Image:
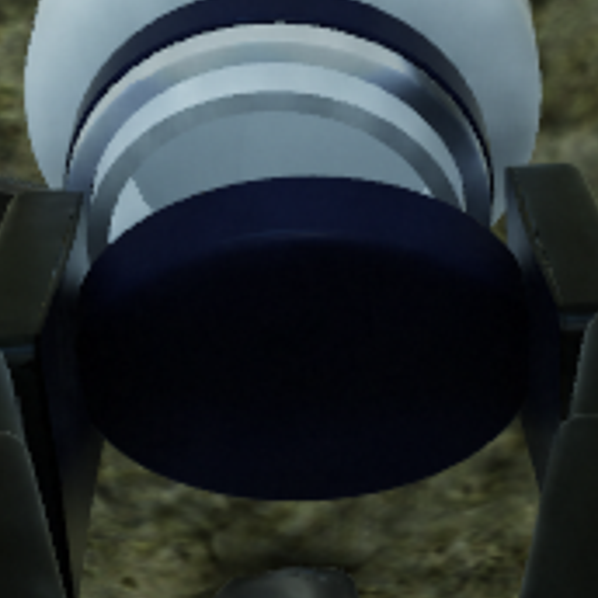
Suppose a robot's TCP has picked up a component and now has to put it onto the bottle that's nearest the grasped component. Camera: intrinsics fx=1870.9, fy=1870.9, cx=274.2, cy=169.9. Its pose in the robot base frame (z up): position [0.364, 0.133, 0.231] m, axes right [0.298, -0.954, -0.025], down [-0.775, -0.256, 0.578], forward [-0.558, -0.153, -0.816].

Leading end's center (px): (302, 321)
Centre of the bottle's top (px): (276, 251)
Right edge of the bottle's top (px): (469, 256)
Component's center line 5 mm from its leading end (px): (304, 370)
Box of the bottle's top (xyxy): [85, 91, 468, 393]
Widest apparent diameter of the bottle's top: 384 px
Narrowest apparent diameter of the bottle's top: 302 px
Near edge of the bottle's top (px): (280, 89)
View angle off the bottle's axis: 38°
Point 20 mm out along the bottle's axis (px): (270, 408)
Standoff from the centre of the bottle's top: 0.006 m
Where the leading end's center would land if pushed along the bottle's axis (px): (303, 276)
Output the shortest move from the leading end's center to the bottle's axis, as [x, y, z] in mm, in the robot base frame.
[2.0, 3.1, 0.0]
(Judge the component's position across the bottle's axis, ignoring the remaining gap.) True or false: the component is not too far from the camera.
False
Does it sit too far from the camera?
Yes.
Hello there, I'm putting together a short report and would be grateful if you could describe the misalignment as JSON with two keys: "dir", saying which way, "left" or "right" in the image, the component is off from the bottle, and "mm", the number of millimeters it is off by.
{"dir": "right", "mm": 2}
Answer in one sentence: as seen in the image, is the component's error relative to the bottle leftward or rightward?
Its error is rightward.
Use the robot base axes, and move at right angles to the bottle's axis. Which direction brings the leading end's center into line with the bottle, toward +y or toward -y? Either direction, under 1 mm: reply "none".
+y
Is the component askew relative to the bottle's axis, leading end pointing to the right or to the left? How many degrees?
3° left
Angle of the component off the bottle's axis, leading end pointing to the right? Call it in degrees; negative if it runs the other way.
-3
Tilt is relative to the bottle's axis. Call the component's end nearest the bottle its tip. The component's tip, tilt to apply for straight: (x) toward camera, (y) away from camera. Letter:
y
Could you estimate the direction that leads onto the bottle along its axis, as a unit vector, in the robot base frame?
[0.00, 0.00, -1.00]
